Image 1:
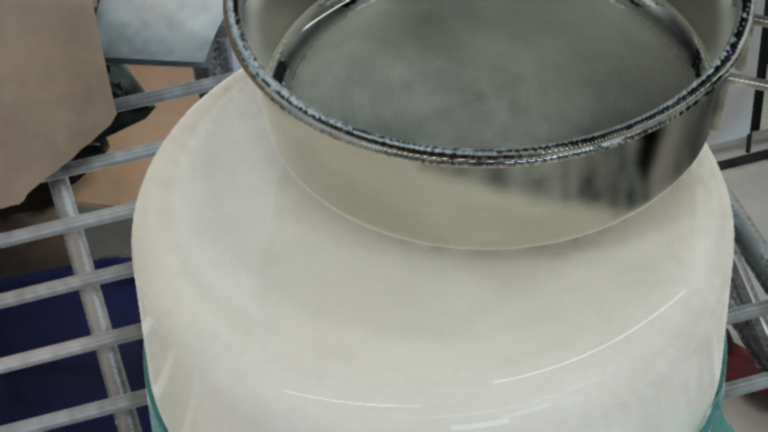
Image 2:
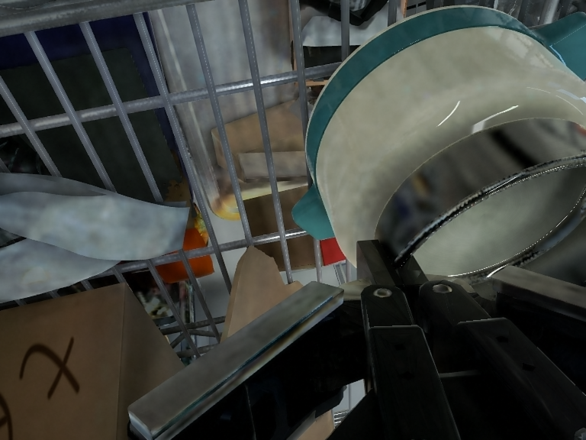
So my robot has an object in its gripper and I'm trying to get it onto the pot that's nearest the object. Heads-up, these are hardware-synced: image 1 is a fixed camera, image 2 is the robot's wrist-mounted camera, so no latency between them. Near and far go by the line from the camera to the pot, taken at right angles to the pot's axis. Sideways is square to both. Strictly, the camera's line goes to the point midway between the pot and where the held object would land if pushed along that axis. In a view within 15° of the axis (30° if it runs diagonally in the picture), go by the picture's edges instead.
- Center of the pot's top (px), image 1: (424, 184)
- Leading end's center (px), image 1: (488, 100)
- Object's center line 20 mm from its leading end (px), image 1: (487, 20)
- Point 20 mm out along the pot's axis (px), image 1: (421, 106)
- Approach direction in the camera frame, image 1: [0.04, 0.72, 0.69]
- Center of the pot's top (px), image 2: (477, 214)
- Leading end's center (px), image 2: (482, 211)
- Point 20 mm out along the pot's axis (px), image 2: (500, 250)
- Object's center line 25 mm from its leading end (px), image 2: (515, 262)
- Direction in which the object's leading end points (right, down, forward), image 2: [-0.19, -0.72, 0.67]
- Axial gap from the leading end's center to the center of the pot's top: 12 mm
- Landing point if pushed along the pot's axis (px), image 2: (469, 190)
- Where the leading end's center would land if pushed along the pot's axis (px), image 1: (488, 144)

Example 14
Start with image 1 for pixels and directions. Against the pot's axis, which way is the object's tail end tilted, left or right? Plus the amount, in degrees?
0 degrees

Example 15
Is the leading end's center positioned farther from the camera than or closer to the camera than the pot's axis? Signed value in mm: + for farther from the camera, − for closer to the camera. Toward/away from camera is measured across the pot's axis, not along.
+11

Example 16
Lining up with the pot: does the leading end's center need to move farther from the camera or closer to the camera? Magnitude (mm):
Closer, 11 mm

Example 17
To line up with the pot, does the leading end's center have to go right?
No

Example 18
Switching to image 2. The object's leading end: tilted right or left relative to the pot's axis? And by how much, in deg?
0 degrees
